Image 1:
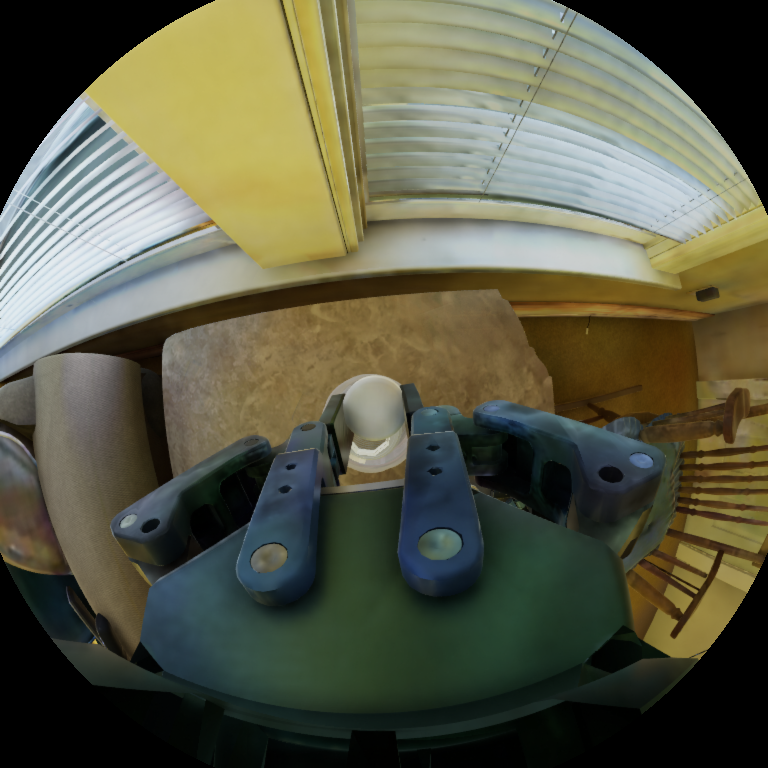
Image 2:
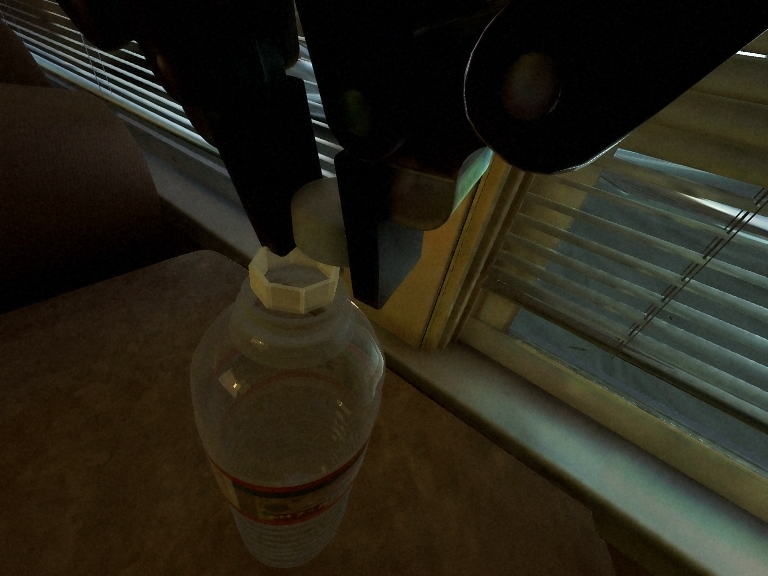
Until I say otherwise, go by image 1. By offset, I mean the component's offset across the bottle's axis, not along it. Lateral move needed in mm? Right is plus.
-3.7 mm
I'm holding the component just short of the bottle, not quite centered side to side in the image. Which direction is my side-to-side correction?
Leftward.
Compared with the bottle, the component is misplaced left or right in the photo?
Right
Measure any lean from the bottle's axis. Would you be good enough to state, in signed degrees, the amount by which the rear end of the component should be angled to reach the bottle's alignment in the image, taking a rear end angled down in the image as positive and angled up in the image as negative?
-7°
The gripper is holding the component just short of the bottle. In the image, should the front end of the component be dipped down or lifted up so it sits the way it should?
down
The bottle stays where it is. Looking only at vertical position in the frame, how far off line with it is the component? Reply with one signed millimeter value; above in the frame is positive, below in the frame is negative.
+13.7 mm
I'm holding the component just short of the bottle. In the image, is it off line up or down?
up
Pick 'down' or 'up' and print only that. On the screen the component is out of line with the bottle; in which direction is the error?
up
